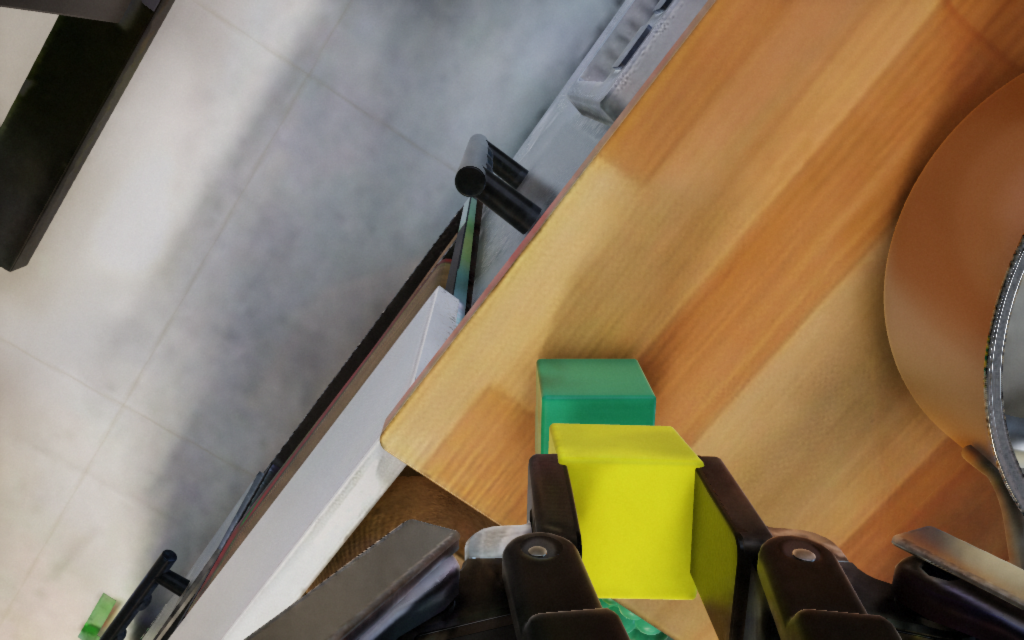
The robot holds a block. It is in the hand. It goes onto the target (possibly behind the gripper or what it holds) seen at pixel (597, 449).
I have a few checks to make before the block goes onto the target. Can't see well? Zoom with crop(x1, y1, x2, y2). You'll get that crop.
crop(450, 320, 700, 570)
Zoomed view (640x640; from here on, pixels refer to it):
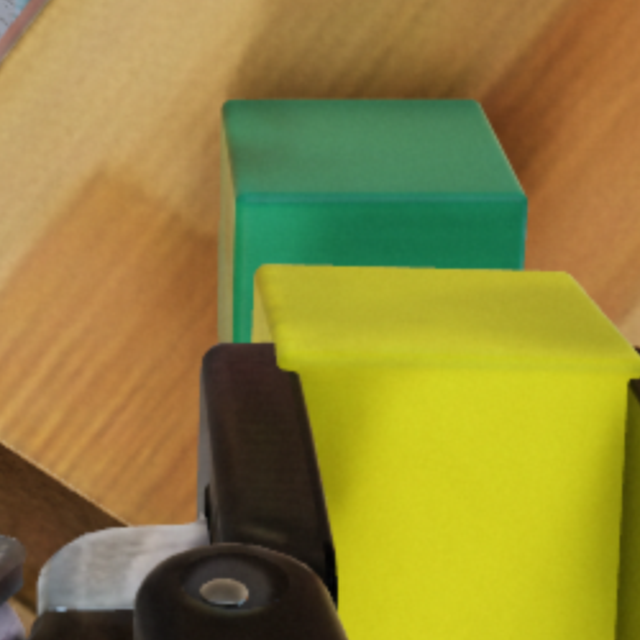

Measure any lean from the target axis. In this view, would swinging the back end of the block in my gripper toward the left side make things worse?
No

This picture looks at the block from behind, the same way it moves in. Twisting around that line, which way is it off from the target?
Clockwise.

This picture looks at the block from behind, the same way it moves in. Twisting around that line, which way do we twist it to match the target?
Counterclockwise.

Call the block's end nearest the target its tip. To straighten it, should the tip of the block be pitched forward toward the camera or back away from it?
The tip should be pitched forward toward the camera.

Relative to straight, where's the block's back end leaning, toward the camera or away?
It's leaning toward the camera.
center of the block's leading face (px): (406, 419)
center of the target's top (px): (378, 330)
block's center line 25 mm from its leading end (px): (449, 520)
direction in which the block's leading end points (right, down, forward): [-0.02, -0.12, 0.99]
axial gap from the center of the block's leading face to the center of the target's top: 17.9 mm
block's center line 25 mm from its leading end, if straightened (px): (449, 571)
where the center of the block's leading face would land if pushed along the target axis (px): (381, 332)
